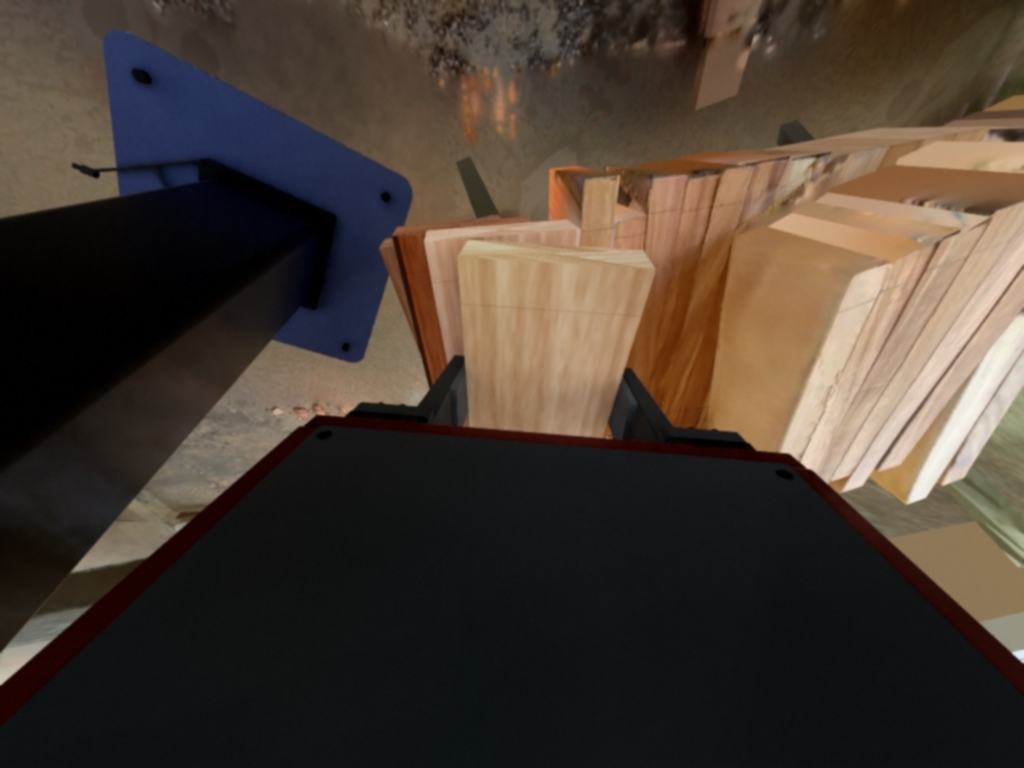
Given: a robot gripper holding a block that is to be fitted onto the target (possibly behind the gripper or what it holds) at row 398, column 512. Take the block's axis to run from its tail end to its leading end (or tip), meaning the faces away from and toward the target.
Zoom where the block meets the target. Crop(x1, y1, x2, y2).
crop(250, 80, 730, 560)
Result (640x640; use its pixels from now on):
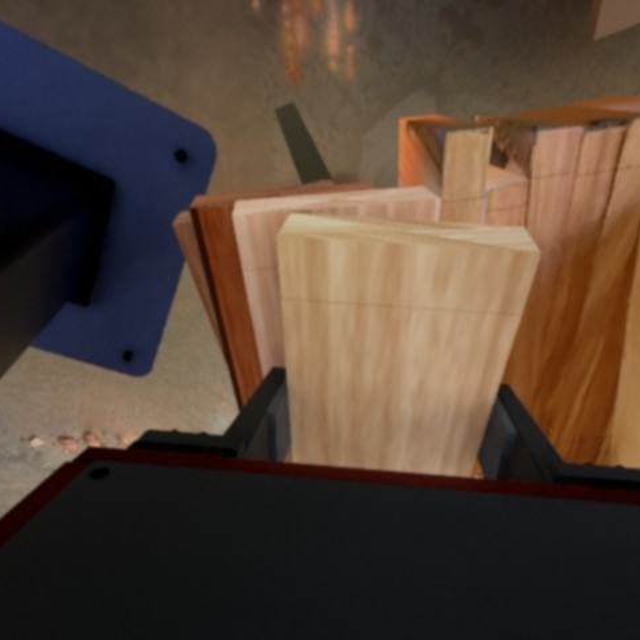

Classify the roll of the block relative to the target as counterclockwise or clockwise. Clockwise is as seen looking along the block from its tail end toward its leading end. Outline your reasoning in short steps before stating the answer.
Across its leading end, its midline runs from (301, 434) to (461, 448)
Matched to the target, that would run from (302, 439) to (462, 443)
So it's rolled about 4° clockwise
Answer: Clockwise

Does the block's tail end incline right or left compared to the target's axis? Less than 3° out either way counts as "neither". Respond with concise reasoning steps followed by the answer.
Leading end at (381, 441)
10 mm back along its center line: (380, 457)
If it were straight, that would be at (385, 456)
The difference has a component of 5.3 px left
At about 2.25 px/mm, that's 5.3 / 2.25 = 2.4 mm
Its tail end leans asin(2.4 / 10) = 14° that way, so its leading end points right
Answer: Left

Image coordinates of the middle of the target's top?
(350, 424)

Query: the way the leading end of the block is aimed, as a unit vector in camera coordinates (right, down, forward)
[0.08, -0.64, 0.77]

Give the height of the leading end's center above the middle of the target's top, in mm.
15.2 mm

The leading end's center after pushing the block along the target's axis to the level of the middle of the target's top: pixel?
(374, 421)
